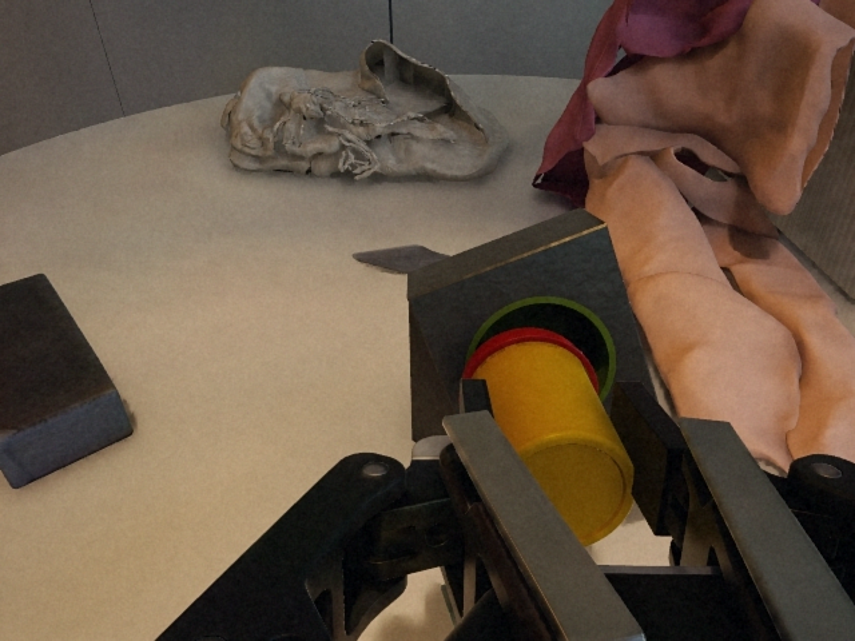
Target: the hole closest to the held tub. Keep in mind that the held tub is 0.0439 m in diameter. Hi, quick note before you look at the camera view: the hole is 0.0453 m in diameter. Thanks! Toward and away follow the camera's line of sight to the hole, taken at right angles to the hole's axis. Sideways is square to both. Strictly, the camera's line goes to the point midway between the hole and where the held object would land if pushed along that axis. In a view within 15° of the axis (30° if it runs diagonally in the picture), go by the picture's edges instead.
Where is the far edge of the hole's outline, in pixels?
(564, 424)

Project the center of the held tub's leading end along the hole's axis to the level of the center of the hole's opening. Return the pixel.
(522, 383)

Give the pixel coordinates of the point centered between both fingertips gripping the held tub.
(548, 412)

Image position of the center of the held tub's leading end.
(523, 385)

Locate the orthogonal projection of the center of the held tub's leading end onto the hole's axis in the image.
(541, 371)

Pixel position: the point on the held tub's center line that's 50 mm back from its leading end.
(558, 478)

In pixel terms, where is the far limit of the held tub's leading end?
(545, 434)

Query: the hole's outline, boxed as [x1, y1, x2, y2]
[472, 303, 609, 430]

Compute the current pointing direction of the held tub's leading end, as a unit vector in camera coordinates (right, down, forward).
[-0.03, -0.38, 0.92]

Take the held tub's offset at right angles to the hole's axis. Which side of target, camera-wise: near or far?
Far.

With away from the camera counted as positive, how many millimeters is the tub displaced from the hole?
2 mm

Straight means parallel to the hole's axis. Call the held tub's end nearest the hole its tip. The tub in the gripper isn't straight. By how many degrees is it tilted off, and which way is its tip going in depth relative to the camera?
3.6°, tip toward the camera

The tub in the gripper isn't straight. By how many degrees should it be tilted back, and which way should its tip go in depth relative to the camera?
3.6°, tip away from the camera

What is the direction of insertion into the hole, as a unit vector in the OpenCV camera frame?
[-0.02, -0.32, 0.95]

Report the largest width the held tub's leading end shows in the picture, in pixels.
129 px

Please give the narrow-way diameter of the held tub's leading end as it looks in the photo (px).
111 px

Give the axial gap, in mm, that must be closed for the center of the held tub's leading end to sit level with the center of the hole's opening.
2 mm

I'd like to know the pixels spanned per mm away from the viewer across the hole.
2.8
